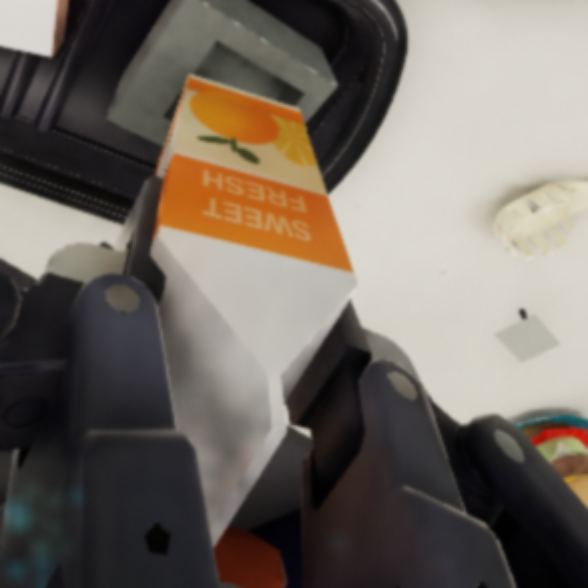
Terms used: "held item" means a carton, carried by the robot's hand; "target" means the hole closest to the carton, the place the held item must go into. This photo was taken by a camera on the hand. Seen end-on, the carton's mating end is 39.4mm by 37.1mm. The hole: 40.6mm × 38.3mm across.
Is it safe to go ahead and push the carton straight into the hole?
Not yet. Swing the carton's tail end 5° farther from the camera, pivoting on its leading end. Turn it 14° clockwise, as seen from its tail end. Shift the carton 2.8 mm right. Then push it straight in.
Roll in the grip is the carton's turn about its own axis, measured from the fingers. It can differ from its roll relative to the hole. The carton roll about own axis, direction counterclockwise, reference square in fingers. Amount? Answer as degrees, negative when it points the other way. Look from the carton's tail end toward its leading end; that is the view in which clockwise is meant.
7
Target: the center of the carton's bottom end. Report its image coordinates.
[227, 137]
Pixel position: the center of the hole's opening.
[234, 105]
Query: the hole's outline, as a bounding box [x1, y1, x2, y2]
[162, 40, 305, 161]
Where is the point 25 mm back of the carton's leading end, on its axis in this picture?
[227, 179]
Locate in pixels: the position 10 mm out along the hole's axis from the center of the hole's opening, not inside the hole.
[234, 119]
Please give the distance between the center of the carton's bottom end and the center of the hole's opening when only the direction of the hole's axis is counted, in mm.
20.2
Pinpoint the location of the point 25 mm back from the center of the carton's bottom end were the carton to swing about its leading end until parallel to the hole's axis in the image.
[229, 186]
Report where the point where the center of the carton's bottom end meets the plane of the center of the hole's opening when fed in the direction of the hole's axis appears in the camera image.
[226, 106]
